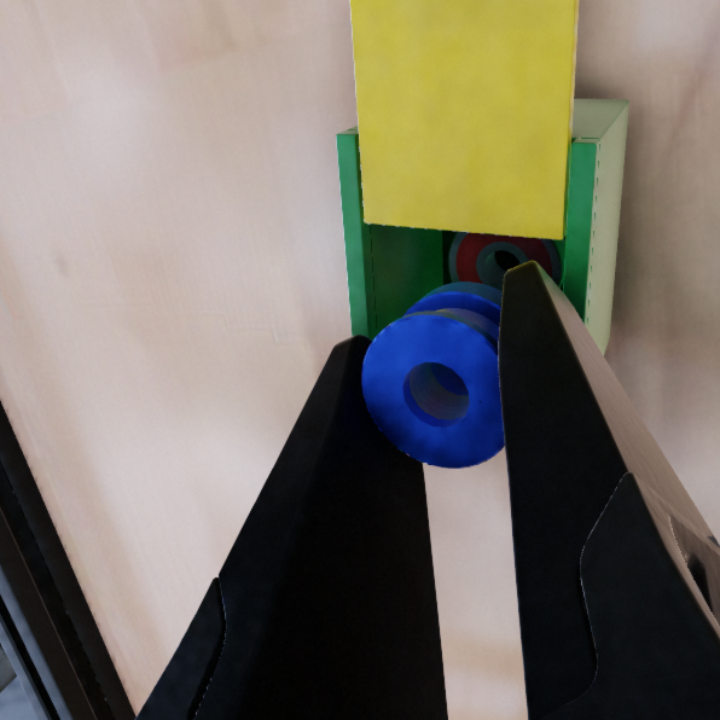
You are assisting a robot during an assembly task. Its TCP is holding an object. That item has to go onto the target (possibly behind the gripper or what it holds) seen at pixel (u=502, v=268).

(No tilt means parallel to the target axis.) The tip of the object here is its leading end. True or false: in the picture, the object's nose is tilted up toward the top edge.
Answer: False

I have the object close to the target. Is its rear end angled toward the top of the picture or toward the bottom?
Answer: Top

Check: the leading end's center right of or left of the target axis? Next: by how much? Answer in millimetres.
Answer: right, 2.1 mm

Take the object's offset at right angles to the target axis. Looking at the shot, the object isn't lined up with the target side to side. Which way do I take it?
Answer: Left

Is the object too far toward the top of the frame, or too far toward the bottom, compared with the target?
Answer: Too far toward the bottom

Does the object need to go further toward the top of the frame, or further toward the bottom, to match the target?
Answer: Further toward the top

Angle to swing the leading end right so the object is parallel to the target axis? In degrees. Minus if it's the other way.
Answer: -1.4

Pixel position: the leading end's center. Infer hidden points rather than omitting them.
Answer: (472, 351)

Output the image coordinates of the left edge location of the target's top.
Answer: (446, 260)

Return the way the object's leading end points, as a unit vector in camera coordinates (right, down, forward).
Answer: [0.39, -0.31, 0.87]

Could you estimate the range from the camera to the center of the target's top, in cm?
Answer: 11.6 cm

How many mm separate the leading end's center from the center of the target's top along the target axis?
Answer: 22.8 mm

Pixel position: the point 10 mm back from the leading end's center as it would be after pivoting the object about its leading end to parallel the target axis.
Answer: (448, 387)

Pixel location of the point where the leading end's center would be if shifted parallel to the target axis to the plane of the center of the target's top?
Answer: (514, 289)

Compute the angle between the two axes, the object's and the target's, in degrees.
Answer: 4.9°
